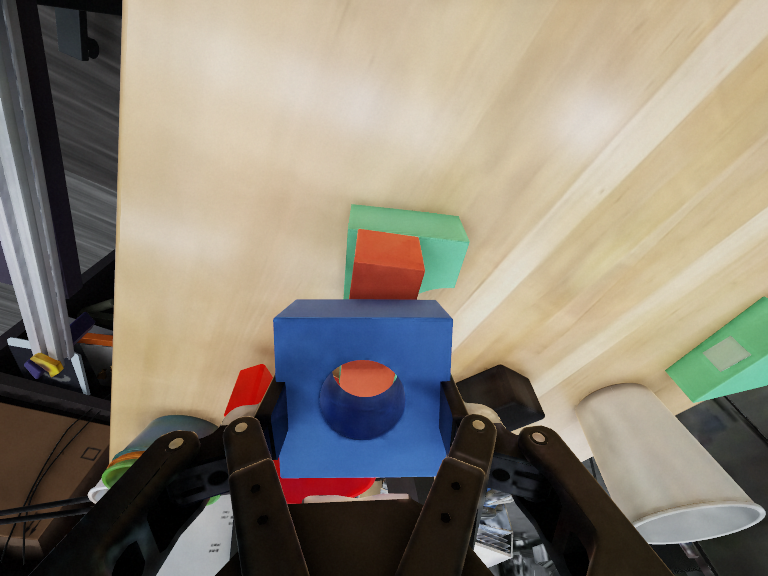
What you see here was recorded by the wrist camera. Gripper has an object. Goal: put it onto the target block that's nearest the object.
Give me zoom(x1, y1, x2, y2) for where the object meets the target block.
zoom(150, 70, 580, 500)
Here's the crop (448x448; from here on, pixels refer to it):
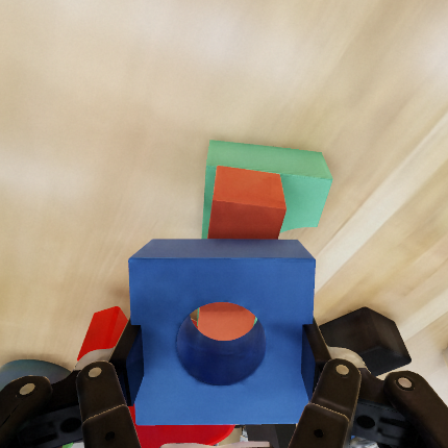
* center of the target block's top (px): [230, 304]
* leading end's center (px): [225, 308]
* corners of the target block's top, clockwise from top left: [209, 200], [287, 209], [242, 370], [192, 366]
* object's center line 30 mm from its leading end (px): [223, 336]
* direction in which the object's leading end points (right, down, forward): [-0.03, -0.17, 0.98]
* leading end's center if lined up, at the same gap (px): [229, 332]
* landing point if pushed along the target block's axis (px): [226, 280]
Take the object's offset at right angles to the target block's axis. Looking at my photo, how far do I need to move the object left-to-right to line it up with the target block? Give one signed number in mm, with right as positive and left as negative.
+3 mm
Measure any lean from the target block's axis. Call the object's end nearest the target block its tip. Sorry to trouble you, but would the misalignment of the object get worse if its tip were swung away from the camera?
Yes
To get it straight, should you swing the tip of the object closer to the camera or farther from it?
closer
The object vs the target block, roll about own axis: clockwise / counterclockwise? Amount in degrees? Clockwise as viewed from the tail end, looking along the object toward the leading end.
counterclockwise, 7.2 deg
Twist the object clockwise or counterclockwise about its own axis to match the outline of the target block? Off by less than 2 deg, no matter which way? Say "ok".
clockwise
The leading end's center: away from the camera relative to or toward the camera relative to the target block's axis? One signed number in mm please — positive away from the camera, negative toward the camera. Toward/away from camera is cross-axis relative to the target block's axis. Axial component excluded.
-22
